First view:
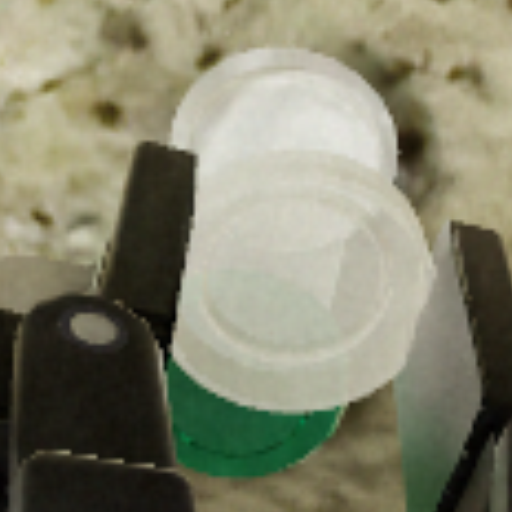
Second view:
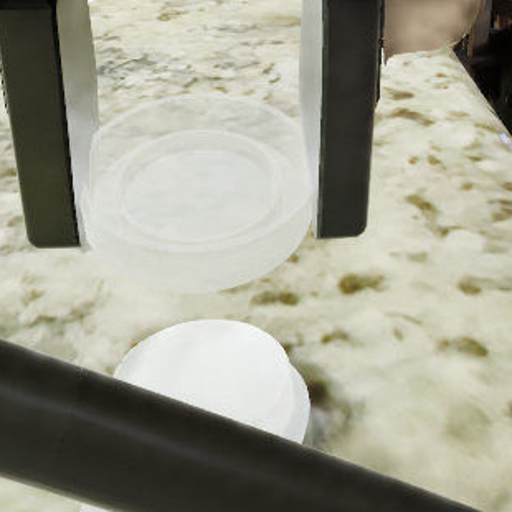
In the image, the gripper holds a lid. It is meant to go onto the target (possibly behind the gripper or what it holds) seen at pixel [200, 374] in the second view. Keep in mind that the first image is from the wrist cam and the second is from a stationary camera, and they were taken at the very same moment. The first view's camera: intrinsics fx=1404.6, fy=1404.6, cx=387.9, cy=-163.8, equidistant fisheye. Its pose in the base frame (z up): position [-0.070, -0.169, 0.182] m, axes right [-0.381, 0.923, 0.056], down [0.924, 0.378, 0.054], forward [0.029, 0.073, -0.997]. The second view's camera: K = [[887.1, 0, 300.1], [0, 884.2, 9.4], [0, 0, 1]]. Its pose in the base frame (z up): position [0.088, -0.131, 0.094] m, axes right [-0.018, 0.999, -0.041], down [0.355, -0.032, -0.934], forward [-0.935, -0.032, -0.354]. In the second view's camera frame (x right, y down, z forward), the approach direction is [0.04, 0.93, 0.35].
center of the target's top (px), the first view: (283, 167)
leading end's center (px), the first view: (293, 266)
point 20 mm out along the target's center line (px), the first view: (280, 213)
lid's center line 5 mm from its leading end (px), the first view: (294, 288)
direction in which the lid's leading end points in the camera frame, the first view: [-0.07, -0.23, 0.97]
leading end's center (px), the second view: (199, 204)
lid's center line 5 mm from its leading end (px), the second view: (198, 175)
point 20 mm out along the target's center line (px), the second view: (189, 263)
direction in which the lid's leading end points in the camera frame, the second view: [-0.04, 0.86, 0.50]
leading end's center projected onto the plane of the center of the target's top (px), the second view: (216, 383)
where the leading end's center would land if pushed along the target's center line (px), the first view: (295, 187)

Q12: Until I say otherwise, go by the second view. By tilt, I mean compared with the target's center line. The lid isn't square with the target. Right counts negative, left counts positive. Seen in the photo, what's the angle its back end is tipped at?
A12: -3°

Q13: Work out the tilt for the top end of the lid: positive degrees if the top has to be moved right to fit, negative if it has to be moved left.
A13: -3°

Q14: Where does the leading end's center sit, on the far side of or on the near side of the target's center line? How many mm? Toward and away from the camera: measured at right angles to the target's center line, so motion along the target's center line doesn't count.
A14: 2.4 mm to the near side

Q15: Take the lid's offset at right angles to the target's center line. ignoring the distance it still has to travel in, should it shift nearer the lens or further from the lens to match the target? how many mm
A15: further from the lens, 2.4 mm

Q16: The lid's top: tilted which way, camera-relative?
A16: Toward the camera.

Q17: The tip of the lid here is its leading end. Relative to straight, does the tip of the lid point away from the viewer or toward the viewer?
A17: away

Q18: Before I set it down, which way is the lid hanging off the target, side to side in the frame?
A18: Right

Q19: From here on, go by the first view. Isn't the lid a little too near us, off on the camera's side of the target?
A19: No

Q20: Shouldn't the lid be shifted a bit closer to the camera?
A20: Yes
